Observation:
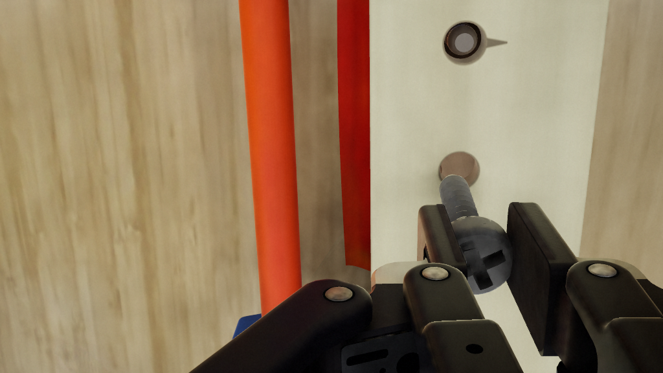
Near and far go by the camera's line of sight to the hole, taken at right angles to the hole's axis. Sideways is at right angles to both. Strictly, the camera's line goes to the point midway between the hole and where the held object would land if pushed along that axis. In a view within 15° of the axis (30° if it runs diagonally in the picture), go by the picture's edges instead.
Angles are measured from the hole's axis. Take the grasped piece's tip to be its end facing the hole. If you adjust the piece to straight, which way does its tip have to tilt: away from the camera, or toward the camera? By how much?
Away from the camera, 4 degrees

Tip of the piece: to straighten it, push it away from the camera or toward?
Away

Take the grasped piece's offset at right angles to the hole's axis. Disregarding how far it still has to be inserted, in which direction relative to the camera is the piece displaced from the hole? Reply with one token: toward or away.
away

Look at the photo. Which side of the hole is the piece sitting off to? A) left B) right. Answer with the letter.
A

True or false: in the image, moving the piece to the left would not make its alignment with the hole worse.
False

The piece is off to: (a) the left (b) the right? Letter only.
a
